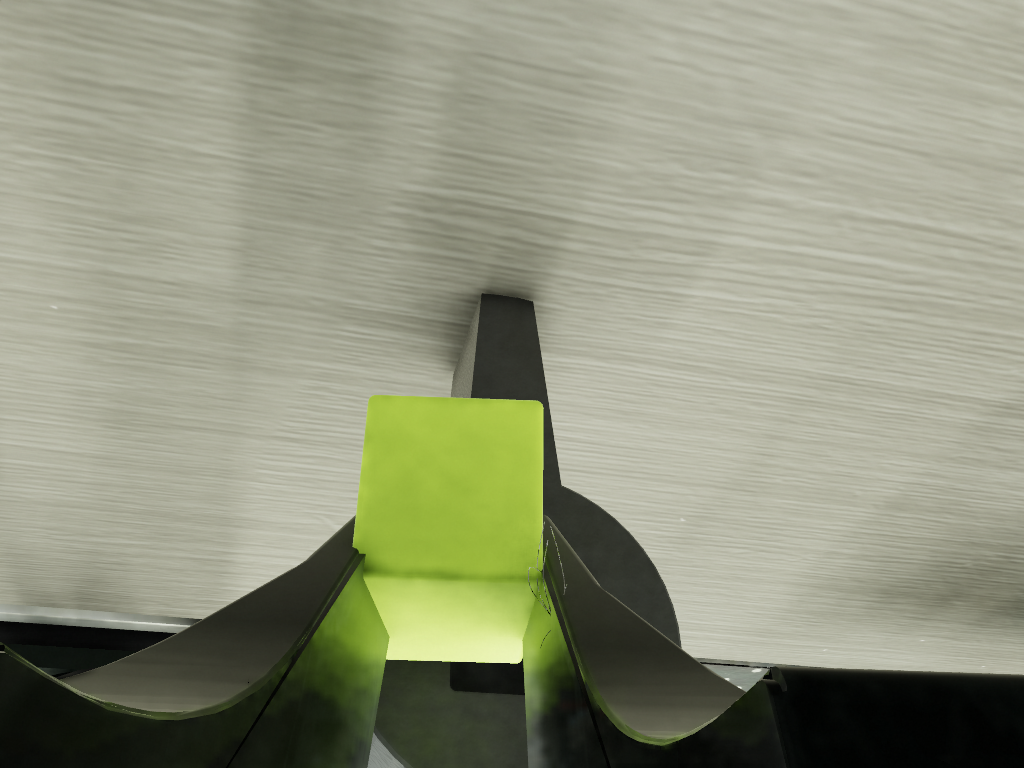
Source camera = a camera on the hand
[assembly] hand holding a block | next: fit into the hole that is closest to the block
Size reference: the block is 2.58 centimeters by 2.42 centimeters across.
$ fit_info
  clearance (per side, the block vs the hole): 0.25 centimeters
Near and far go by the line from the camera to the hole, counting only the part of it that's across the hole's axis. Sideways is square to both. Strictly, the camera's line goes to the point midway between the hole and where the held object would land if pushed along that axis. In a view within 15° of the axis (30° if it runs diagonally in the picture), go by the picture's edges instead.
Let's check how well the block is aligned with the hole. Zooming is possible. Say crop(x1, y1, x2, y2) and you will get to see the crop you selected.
crop(190, 268, 690, 768)
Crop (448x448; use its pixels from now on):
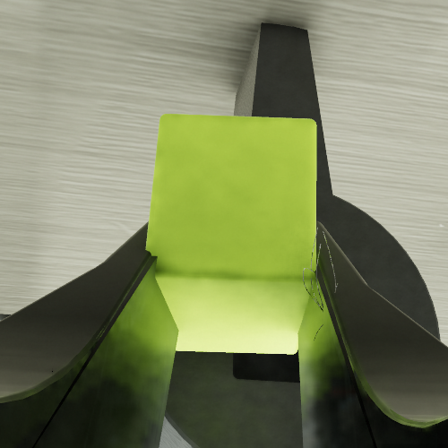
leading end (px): (238, 287)
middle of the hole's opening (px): (293, 317)
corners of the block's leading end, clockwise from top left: (183, 224), (299, 228), (297, 355), (172, 351)
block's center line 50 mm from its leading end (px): (234, 193)
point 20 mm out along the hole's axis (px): (317, 282)
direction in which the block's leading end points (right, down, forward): [-0.04, 0.48, 0.88]
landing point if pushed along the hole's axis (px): (211, 339)
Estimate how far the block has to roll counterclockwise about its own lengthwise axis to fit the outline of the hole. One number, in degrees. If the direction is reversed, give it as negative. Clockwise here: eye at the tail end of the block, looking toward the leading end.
+1
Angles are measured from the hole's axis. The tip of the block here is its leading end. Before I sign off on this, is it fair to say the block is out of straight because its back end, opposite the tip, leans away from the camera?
No
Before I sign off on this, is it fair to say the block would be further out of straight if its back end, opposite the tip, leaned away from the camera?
No
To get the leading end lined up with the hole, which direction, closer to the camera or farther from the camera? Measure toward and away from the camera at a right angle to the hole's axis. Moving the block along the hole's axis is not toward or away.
farther
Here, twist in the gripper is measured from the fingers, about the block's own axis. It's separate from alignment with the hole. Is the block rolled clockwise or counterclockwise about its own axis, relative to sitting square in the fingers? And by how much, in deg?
0°
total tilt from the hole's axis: 15°
